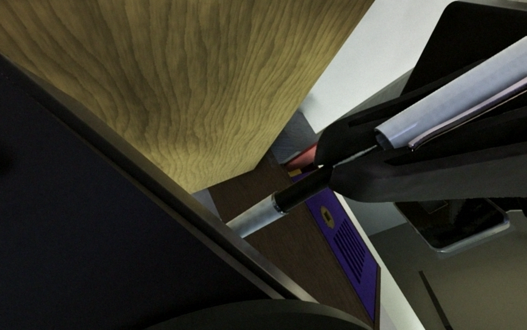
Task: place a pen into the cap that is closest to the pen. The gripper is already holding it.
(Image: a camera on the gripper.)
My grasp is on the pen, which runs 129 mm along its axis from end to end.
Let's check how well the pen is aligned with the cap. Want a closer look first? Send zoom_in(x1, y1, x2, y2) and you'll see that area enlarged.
zoom_in(270, 100, 420, 250)
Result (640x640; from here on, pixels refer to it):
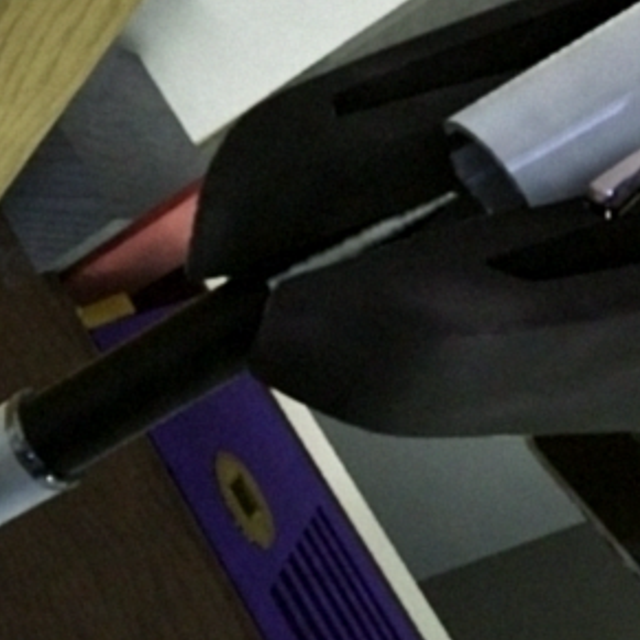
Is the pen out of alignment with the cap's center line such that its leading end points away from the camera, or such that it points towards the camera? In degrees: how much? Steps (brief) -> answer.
If it were straight, the pen would be seen about 76° from end-on
It's seen about 91° from end-on
Its tail end leans 91 - 76 = 15° away from the camera, so its leading end points towards the camera
Answer: towards, 15°
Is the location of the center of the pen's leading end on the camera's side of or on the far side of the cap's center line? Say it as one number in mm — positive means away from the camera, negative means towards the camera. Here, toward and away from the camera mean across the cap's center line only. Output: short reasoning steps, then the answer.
Leading end at [457, 193], cap at [484, 177]
Gap along the axis ≈ 2.1 mm
Pushed straight in, it lands at [488, 176]
Its miss has a component of 3.6 px towards the camera
Scale that way ≈ 4.93 px/mm
Offset = 3.6 / 4.93 = 0.7 mm
Answer: -0.7
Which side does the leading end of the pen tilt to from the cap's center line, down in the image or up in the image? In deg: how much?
up, 1°
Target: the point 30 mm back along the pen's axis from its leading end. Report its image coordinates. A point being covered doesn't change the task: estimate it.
[105, 403]
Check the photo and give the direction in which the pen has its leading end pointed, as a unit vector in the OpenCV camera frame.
[0.69, -0.53, -0.49]
